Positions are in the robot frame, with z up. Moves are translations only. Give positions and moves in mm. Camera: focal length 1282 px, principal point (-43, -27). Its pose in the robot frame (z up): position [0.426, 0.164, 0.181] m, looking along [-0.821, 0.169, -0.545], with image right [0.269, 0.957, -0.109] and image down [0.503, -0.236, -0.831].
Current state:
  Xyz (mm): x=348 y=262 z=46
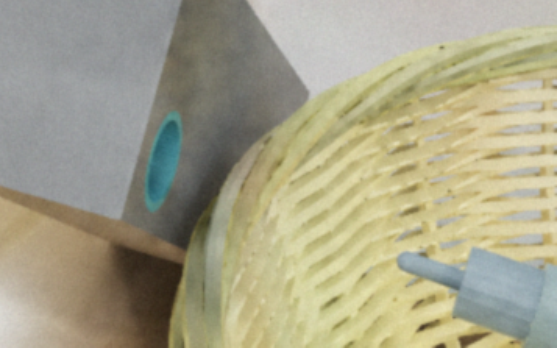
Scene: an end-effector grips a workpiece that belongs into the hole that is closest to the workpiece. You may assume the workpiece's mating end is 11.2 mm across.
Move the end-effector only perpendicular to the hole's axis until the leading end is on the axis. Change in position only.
x=-4 y=4 z=1
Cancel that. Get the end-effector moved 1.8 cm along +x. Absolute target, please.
x=366 y=262 z=46
